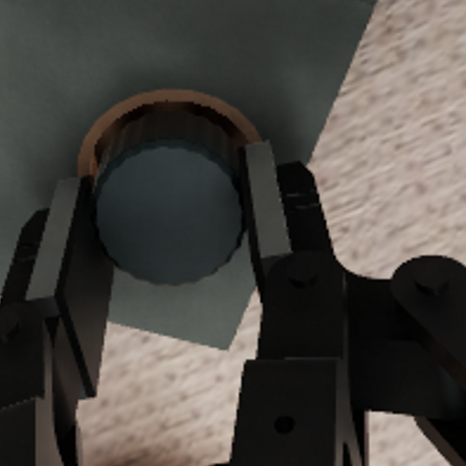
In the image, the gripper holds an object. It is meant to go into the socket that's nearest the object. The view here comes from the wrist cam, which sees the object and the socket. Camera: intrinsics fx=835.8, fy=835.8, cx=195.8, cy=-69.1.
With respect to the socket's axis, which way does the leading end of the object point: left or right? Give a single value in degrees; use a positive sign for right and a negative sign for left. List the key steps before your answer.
Leading end at (172, 181)
10 mm back along its center line: (170, 204)
If it were straight, that would be at (171, 212)
The difference has a component of 1.5 px left
At about 5.03 px/mm, that's 1.5 / 5.03 = 0.3 mm
Its back end leans asin(0.3 / 10) = 2° that way, so its leading end points right
Answer: 2

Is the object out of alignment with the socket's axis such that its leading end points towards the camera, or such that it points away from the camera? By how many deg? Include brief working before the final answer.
Leading end at (172, 181)
10 mm back along its center line: (170, 204)
If it were straight, that would be at (171, 212)
The difference has a component of 7.8 px towards the camera
At about 4.2 px/mm, that's 7.8 / 4.2 = 1.9 mm
Its back end leans asin(1.9 / 10) = 11° that way, so its leading end points away from the camera
Answer: away, 11°
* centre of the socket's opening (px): (173, 173)
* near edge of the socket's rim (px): (175, 100)
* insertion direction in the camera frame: [-0.01, -0.33, 0.94]
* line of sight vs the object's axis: 25°
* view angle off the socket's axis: 35°
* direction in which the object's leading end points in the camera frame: [0.02, -0.15, 0.99]
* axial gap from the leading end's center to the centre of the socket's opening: 3.3 mm
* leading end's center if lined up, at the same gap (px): (173, 183)
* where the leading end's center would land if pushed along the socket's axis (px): (172, 172)
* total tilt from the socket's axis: 11°
